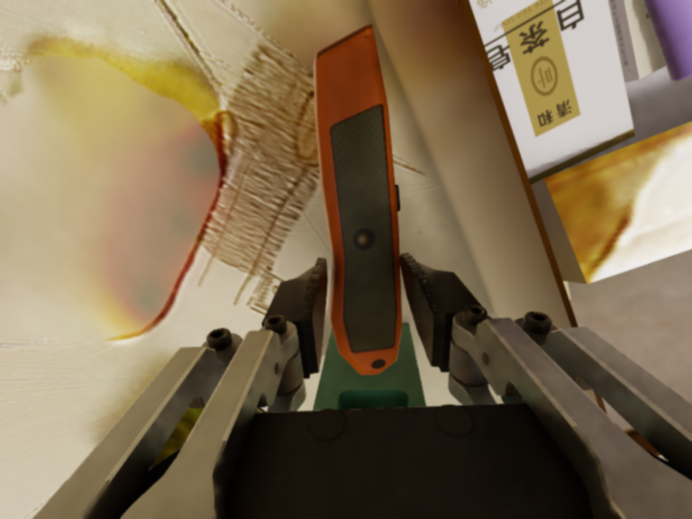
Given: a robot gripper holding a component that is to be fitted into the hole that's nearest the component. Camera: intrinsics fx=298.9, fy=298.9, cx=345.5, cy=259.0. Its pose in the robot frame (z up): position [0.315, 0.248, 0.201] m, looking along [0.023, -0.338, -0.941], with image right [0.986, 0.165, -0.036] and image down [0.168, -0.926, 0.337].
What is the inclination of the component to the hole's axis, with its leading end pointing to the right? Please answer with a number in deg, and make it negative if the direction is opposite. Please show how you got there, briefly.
Leading end at [370, 367]
50 mm back along its center line: [362, 276]
If it were straight, that would be at [363, 278]
The difference has a component of 0.7 px to the left
At about 2.17 px/mm, that's 0.7 / 2.17 = 0.3 mm
Its tail end leans asin(0.3 / 50) = 0° that way
Answer: 0

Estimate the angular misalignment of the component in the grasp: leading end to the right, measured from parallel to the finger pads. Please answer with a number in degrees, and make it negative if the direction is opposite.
2

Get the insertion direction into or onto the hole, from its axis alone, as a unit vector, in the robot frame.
[0.25, -0.97, 0.00]

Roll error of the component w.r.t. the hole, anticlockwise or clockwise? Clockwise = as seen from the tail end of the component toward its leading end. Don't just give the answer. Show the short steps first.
Across its leading end, its midline runs from [359, 369] to [381, 365]
Matched to the hole, that would run from [359, 367] to [381, 367]
So it's rolled about 15° anticlockwise
Answer: anticlockwise

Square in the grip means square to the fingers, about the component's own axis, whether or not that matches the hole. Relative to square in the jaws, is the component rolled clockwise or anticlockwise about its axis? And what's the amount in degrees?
anticlockwise, 10°

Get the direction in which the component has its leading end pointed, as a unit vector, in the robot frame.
[0.26, -0.96, 0.04]

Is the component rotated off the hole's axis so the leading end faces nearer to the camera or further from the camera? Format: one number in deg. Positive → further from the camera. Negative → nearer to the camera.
-2

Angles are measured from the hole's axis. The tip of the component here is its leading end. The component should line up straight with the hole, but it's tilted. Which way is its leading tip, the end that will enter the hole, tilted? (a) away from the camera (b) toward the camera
b

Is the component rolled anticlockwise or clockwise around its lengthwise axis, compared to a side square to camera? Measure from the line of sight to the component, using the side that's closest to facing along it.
anticlockwise

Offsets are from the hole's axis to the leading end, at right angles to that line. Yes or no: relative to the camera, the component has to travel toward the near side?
Yes

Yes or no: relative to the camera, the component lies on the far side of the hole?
Yes
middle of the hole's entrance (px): [373, 406]
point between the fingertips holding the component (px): [362, 266]
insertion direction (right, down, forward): [0.09, 0.94, 0.33]
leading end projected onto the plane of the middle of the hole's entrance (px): [372, 397]
